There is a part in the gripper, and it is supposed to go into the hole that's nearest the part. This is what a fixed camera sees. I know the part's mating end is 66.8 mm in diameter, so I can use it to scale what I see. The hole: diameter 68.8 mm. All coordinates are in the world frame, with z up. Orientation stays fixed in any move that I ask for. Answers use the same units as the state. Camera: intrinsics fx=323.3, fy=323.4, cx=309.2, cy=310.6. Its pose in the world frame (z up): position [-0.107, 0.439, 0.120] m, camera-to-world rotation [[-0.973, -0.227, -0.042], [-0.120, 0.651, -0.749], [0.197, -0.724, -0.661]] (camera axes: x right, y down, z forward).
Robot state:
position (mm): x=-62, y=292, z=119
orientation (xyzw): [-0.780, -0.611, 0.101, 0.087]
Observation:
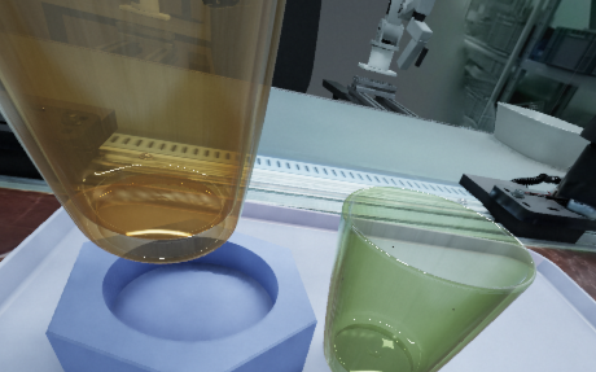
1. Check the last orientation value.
[-0.780, -0.611, 0.101, 0.087]

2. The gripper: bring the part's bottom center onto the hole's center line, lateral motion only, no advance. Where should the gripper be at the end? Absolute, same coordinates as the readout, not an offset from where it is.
x=-82, y=309, z=119

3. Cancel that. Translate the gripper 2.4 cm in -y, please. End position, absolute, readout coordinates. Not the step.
x=-62, y=268, z=119
